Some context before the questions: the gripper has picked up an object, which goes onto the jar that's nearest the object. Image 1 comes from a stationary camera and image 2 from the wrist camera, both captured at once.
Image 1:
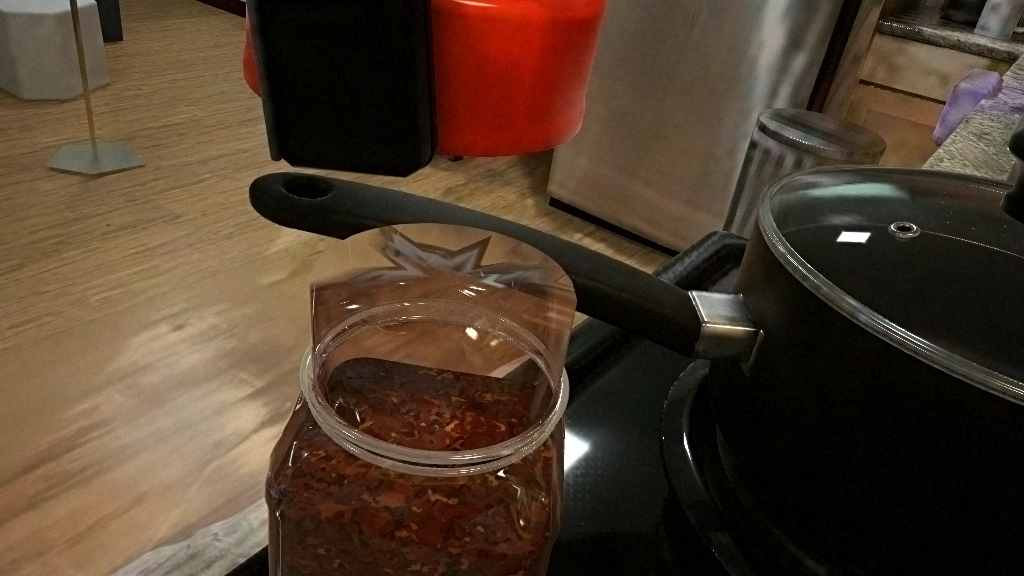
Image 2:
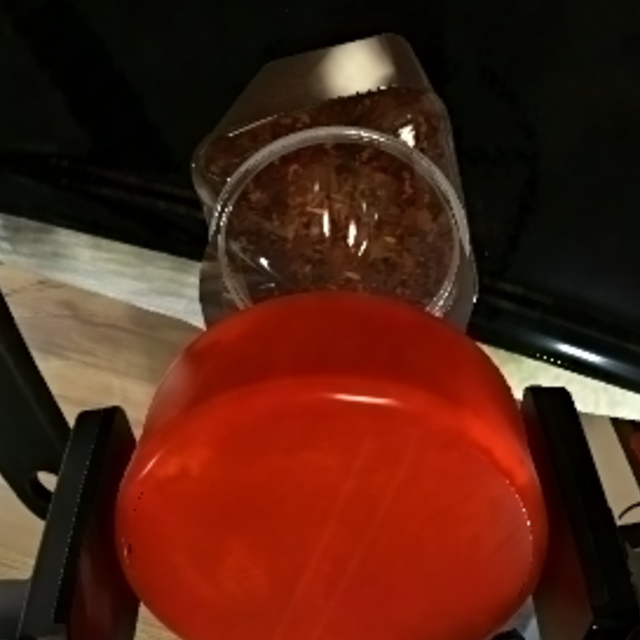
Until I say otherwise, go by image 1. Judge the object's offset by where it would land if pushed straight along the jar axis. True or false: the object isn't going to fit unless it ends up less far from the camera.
True
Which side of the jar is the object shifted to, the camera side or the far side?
The far side, 2.4 mm.
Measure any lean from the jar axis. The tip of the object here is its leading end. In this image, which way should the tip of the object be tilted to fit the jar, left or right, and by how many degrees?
Right, 2.1 degrees
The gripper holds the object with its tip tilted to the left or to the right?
The tip is tilted to the left.
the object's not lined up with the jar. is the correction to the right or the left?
to the right
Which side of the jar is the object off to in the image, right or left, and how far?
Left, 8.0 mm
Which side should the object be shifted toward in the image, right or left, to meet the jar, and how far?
Right, 8.0 mm
